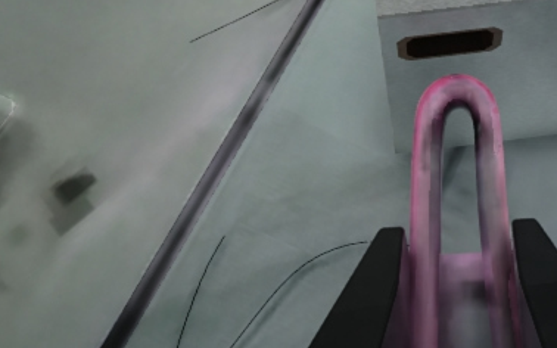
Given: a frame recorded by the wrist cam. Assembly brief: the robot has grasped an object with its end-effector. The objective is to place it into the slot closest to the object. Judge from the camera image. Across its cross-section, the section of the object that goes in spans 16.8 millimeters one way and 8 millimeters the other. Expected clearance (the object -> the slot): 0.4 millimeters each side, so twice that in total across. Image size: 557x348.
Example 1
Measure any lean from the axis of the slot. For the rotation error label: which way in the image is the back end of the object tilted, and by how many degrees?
Left, 6°

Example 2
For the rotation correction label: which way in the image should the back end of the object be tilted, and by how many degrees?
Right, 6°

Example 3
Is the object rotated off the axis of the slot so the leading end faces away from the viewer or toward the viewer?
Away

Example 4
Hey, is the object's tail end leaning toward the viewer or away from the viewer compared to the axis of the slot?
Toward

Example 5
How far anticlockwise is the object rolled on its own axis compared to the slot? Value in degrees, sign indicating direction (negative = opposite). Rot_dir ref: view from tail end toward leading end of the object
5

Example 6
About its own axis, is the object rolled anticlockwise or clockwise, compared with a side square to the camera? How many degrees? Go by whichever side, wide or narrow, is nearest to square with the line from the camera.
3 degrees anticlockwise
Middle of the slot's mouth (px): (449, 44)
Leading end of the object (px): (456, 79)
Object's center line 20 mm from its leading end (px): (460, 178)
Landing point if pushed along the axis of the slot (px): (450, 40)
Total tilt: 7 degrees
